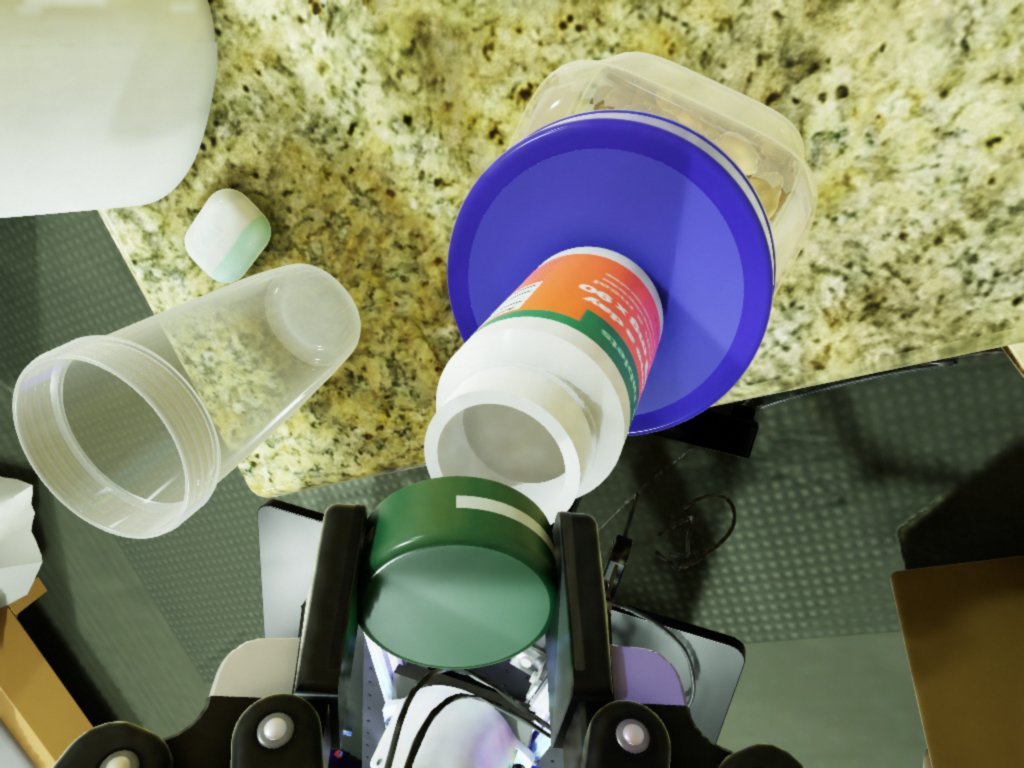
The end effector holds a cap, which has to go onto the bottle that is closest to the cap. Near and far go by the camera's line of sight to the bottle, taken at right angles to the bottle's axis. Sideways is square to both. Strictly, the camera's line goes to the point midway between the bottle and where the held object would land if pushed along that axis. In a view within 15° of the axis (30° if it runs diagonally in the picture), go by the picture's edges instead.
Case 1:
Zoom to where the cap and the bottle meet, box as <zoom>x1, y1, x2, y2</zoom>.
<zoom>290, 320, 680, 710</zoom>
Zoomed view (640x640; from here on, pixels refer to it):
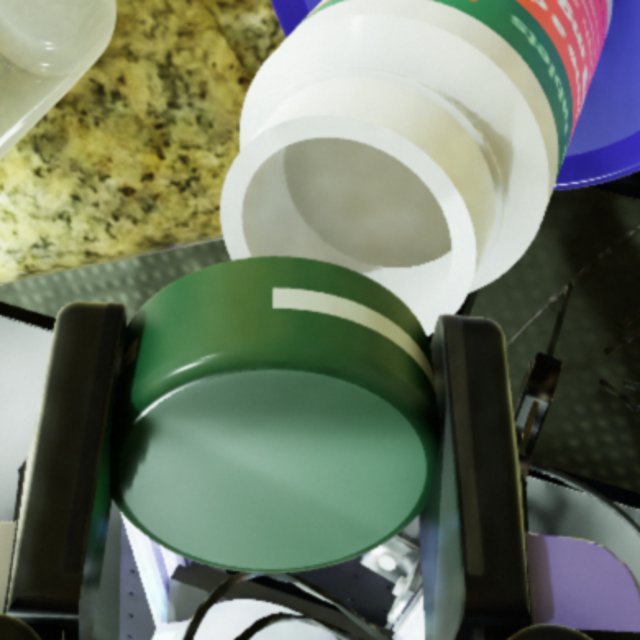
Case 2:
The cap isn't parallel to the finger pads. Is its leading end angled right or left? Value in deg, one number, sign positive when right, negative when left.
0
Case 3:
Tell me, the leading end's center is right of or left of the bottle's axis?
right
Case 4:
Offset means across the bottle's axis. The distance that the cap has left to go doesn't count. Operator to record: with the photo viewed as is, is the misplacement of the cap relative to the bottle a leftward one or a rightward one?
Rightward
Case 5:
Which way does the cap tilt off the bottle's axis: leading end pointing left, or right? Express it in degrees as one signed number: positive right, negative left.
-22
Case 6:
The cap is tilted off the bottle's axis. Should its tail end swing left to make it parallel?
yes
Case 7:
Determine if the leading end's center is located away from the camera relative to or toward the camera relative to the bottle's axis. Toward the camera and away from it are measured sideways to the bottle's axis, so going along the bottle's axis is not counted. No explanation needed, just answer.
away
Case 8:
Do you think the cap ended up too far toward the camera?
No
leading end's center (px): [275, 374]
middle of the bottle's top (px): [344, 236]
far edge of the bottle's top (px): [290, 326]
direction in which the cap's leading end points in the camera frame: [-0.05, -0.57, 0.82]
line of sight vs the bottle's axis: 36 deg
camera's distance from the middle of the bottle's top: 17.3 cm
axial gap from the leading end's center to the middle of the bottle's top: 28 mm
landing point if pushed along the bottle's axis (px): [347, 254]
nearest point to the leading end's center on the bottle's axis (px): [272, 354]
